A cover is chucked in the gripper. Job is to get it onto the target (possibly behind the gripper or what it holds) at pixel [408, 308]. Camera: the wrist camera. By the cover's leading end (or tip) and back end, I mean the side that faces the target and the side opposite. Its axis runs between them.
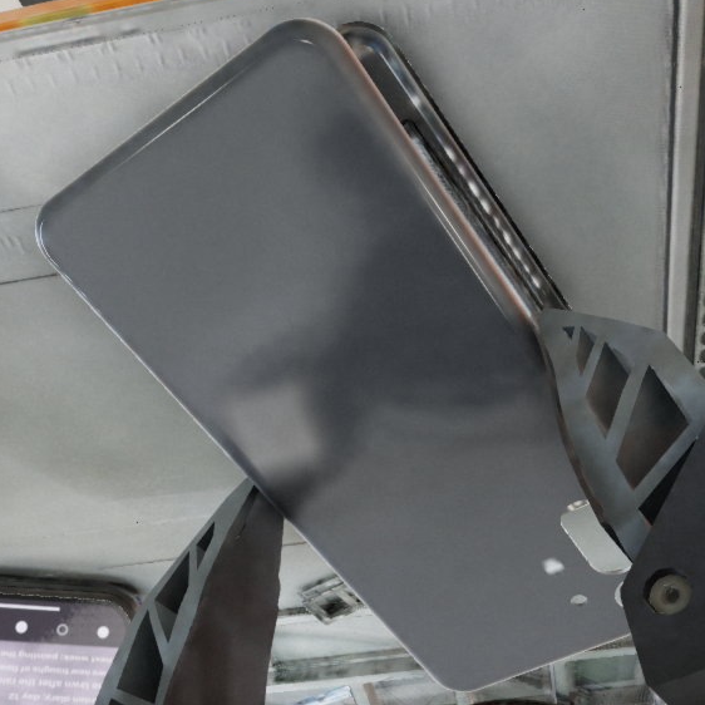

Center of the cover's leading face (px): (400, 419)
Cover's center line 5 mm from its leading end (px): (398, 431)
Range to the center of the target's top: 19.8 cm
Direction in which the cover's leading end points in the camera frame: [0.08, -0.47, 0.88]
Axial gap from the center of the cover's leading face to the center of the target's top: 34 mm
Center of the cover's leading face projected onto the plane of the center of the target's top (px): (398, 331)
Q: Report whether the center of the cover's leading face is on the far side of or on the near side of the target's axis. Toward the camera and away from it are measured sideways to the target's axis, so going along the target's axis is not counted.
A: Far side
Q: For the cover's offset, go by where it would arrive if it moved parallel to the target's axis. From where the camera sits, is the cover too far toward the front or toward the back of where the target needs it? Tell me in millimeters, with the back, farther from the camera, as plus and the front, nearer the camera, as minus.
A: +7 mm
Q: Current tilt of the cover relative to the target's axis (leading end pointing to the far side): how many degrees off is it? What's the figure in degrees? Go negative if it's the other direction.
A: 7
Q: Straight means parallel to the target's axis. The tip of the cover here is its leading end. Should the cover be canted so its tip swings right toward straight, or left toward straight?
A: Left
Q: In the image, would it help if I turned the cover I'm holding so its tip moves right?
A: No
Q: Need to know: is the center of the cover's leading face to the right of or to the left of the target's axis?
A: Left
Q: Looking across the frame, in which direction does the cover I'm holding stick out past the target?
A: To the left.
